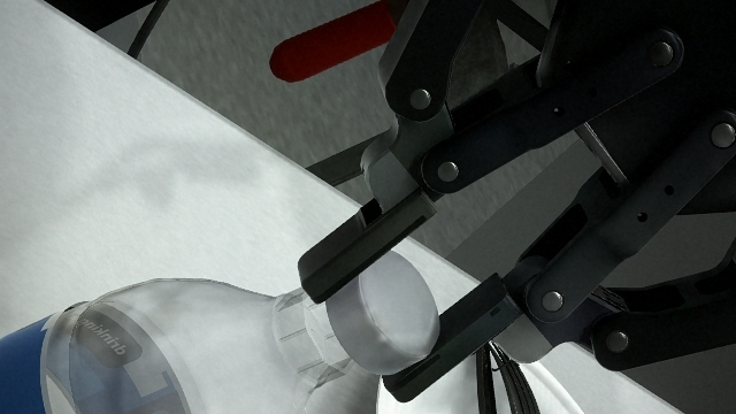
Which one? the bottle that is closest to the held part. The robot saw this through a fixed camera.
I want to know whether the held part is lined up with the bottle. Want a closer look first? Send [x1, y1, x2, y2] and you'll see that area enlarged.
[270, 190, 470, 390]
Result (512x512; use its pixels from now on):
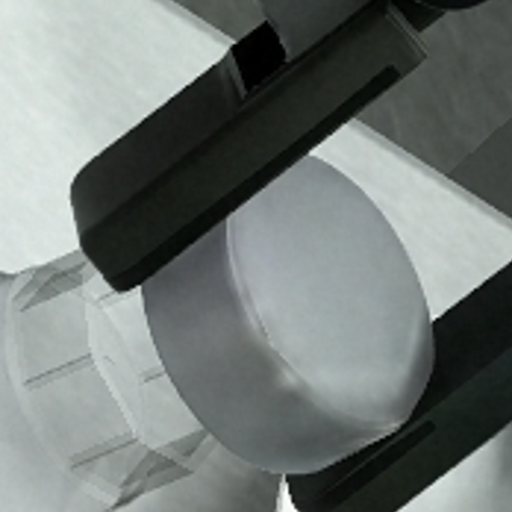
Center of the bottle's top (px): [153, 352]
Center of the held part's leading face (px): [242, 336]
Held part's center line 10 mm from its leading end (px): [319, 295]
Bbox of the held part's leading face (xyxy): [135, 194, 348, 479]
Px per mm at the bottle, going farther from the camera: 4.8
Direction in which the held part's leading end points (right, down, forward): [-0.72, 0.41, 0.56]

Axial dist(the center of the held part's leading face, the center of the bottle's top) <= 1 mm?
No
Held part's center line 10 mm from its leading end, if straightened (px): [329, 298]
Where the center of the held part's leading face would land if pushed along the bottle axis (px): [179, 363]

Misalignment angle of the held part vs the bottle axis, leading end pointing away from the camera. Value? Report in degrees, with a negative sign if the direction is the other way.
+8

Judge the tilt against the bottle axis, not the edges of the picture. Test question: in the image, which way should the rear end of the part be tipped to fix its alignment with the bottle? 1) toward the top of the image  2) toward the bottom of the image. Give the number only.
2

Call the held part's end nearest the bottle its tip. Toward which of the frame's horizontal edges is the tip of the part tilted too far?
Toward the bottom edge

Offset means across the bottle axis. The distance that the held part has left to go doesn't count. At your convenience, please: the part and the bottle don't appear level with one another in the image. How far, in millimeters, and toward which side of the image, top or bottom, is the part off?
Toward the bottom, 1.9 mm

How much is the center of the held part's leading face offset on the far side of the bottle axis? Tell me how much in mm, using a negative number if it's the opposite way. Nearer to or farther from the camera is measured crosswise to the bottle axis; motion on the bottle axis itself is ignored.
+4.0

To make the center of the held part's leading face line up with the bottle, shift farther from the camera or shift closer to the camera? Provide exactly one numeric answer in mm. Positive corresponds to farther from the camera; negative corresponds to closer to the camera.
-4.0
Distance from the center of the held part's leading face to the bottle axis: 4.4 mm
